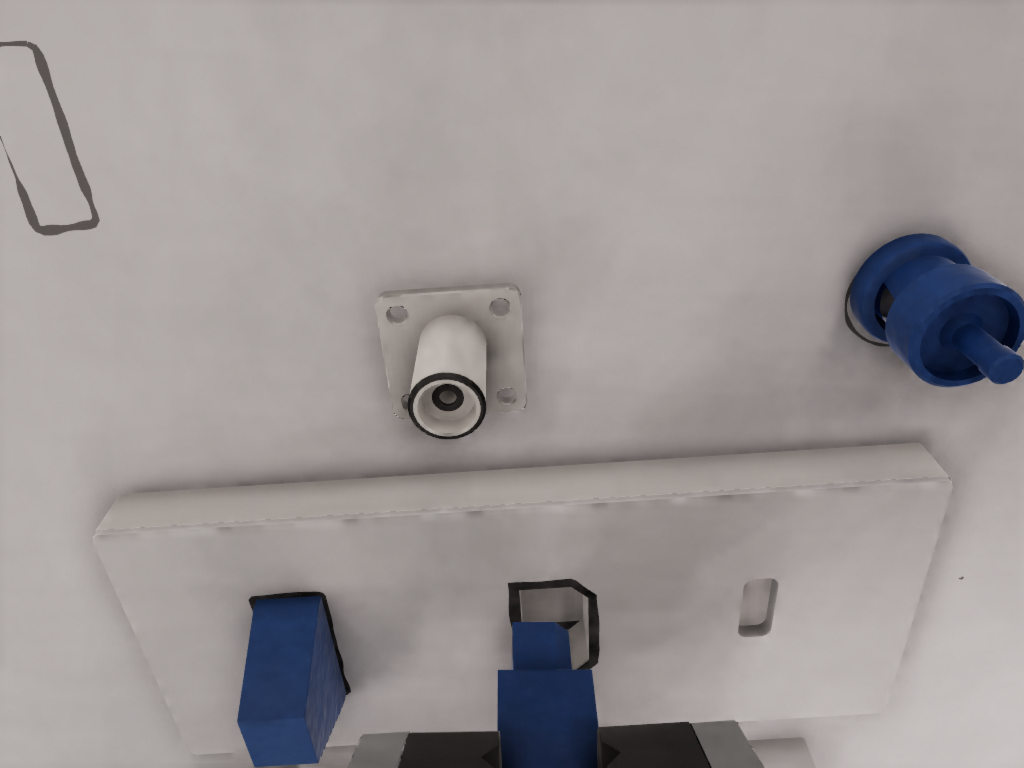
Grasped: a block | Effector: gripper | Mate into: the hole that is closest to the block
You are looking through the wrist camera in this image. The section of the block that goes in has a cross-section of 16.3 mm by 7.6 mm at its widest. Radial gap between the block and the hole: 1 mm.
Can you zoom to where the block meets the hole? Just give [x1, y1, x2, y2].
[390, 498, 660, 768]
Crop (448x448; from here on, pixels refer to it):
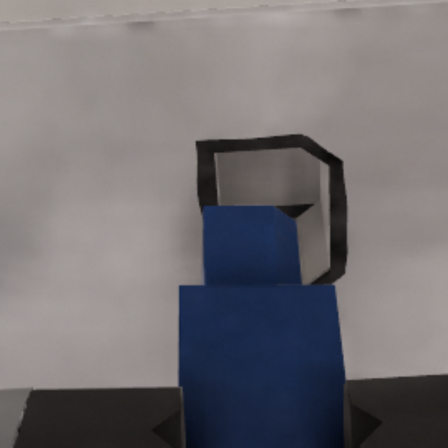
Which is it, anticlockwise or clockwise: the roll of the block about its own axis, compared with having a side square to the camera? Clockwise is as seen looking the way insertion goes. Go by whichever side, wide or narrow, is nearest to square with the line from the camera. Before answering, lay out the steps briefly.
Across its leading end, its midline runs from (201, 266) to (292, 266)
Square to the camera, that would run from (201, 268) to (292, 264)
So it's rolled about 4° clockwise
Answer: Clockwise
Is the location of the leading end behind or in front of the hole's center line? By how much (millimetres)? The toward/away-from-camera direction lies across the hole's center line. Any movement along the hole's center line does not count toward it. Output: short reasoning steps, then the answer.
Leading end at (246, 266), hole at (275, 223)
Gap along the axis ≈ 4.9 mm
Pushed straight in, it lands at (243, 220)
Its miss has a component of 5.4 px toward the viewer
Scale that way ≈ 7.91 px/mm
Offset = 5.4 / 7.91 = 0.7 mm
Answer: 0.7 mm in front
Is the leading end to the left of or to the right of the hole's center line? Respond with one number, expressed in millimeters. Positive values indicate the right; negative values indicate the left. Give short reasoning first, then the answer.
Leading end at (246, 266), hole at (275, 223)
Gap along the axis ≈ 4.9 mm
Pushed straight in, it lands at (243, 220)
Its miss has a component of 30.9 px to the left
Scale that way ≈ 11.42 px/mm
Offset = 30.9 / 11.42 = 2.7 mm
Answer: -2.7
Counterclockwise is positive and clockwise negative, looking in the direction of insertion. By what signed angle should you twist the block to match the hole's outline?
+4°
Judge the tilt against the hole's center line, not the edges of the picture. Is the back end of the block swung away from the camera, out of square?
Yes
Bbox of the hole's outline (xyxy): [215, 148, 330, 295]
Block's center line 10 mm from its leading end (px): (252, 379)
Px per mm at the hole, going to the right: 11.4
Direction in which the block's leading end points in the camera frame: [-0.01, -0.57, 0.82]
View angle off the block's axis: 55°
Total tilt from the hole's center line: 4°
